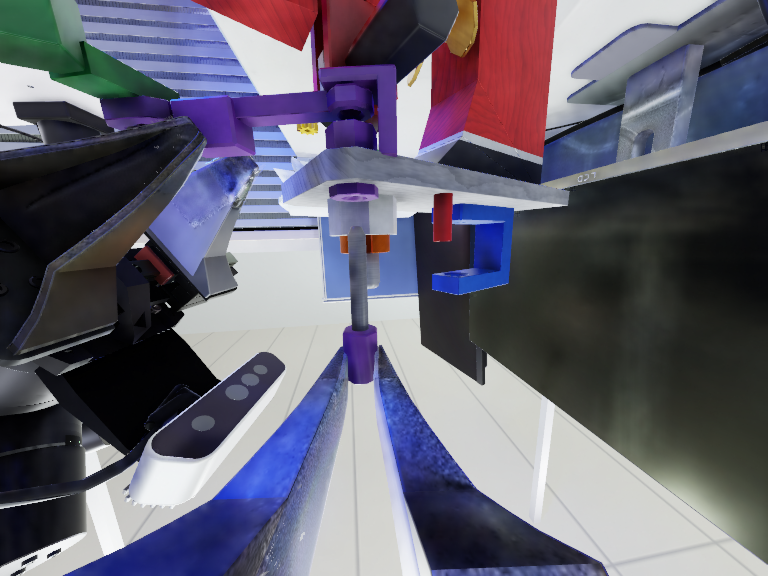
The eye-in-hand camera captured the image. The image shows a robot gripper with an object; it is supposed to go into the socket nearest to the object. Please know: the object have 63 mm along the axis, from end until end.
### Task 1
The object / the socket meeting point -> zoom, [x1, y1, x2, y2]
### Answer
[280, 180, 420, 320]
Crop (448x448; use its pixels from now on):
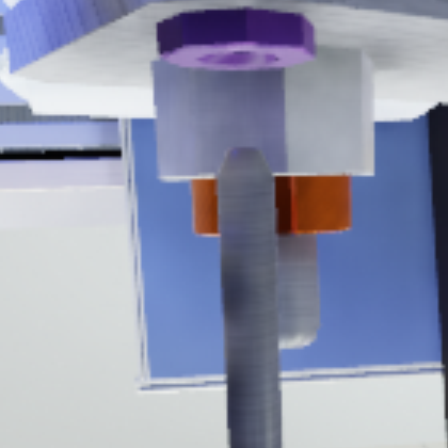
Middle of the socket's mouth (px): (238, 59)
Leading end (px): (244, 147)
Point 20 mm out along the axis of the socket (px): (246, 222)
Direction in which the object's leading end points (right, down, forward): [-0.02, -0.98, -0.19]
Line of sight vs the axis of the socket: 81°
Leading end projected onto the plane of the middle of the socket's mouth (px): (239, 51)
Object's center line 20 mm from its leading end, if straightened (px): (252, 312)
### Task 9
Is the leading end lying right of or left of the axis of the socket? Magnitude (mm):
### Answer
Right, 0.2 mm
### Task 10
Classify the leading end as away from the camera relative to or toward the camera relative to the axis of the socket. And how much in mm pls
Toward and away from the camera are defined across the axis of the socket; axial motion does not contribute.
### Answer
Unclear from this view: probably between 15.0 mm toward and 4.0 mm toward. A closer look or another angle would help.
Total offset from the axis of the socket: 5.5 mm
